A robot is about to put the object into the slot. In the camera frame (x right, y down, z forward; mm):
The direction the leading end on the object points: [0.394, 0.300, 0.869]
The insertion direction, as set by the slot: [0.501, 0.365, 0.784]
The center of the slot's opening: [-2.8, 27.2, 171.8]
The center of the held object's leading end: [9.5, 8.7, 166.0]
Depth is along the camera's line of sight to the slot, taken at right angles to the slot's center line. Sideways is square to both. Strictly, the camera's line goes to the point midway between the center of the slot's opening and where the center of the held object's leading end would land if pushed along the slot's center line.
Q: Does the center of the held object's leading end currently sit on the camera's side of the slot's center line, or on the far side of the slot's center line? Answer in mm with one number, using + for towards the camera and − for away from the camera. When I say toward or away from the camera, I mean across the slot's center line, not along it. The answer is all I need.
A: 5.7
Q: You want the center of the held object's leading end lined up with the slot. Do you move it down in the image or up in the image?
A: Down
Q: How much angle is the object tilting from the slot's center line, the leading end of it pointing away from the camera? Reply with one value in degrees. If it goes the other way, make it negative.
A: 9
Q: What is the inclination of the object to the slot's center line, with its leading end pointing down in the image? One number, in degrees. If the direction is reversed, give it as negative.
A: -1
